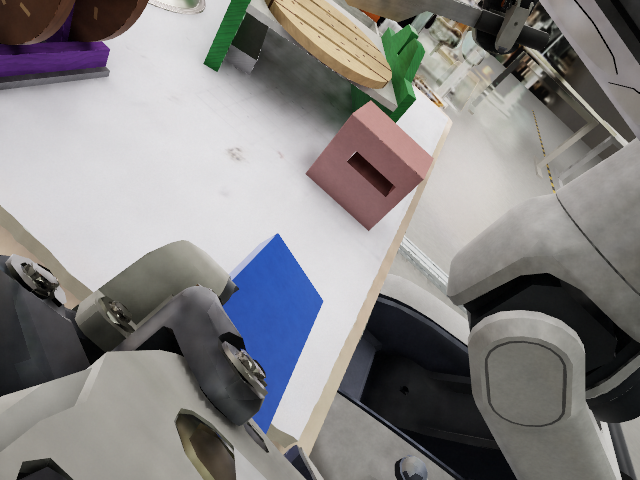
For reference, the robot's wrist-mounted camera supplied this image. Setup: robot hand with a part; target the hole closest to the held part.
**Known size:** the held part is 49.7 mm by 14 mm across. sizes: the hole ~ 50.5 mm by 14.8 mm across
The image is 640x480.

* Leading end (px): (292, 272)
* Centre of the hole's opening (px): (371, 174)
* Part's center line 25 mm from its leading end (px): (279, 291)
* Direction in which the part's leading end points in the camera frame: [0.22, -0.34, 0.92]
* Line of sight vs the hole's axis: 25.3°
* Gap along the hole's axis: 172.4 mm
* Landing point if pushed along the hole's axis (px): (370, 173)
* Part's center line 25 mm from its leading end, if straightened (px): (272, 297)

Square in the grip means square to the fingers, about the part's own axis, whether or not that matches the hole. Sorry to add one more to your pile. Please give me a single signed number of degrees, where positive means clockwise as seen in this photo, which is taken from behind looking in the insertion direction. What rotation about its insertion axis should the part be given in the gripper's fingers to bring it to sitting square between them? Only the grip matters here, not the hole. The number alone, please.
-8.7

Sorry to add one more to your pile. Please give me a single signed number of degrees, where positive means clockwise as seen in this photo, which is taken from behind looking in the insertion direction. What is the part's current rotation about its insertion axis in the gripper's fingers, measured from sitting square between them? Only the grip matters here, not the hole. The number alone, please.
8.7

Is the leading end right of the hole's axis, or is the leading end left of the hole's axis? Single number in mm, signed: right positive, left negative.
-0.1

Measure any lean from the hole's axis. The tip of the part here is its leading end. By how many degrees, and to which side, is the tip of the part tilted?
9.2° to the left

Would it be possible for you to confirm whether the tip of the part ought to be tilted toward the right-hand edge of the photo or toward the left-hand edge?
It ought to be tilted toward the right-hand edge.

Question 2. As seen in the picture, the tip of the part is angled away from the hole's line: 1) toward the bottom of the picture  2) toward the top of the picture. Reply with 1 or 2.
1

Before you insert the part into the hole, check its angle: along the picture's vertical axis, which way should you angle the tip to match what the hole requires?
Up

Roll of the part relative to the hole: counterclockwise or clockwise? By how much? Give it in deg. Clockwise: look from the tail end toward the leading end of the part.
17.1° clockwise

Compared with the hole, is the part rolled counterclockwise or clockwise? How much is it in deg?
17.1° clockwise
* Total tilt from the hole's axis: 13.8°
